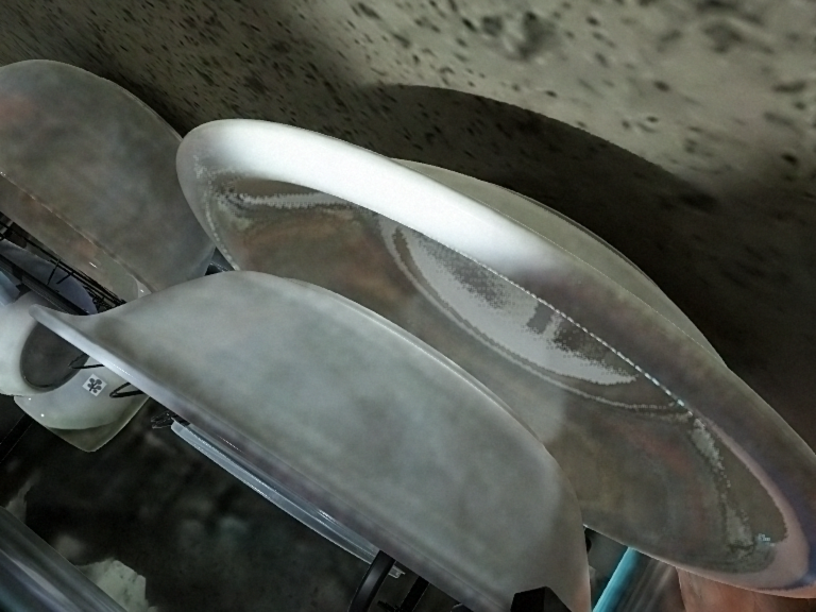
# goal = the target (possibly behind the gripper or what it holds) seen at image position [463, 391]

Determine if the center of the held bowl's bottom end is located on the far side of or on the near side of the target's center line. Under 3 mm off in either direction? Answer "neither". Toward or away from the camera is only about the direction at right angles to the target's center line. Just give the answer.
Near side
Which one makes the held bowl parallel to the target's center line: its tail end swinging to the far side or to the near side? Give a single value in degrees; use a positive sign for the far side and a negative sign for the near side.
0
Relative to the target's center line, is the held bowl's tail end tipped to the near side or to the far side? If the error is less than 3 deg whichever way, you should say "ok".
ok
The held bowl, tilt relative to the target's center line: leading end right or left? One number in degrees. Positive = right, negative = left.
-1
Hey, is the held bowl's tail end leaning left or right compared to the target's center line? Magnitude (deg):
Right, 1 deg
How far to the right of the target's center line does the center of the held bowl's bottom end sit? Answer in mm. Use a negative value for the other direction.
-17.2
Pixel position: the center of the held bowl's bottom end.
(405, 375)
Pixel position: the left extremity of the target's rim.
(209, 222)
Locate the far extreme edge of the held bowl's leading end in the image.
(395, 400)
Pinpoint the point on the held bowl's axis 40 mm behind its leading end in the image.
(328, 493)
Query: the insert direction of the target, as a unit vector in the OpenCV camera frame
[0.55, -0.79, 0.28]
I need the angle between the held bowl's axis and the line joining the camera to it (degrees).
79 deg
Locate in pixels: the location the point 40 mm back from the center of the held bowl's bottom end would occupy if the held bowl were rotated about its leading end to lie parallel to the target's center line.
(326, 492)
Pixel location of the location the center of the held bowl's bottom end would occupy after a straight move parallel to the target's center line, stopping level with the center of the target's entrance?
(423, 349)
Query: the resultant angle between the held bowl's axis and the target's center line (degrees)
1 deg
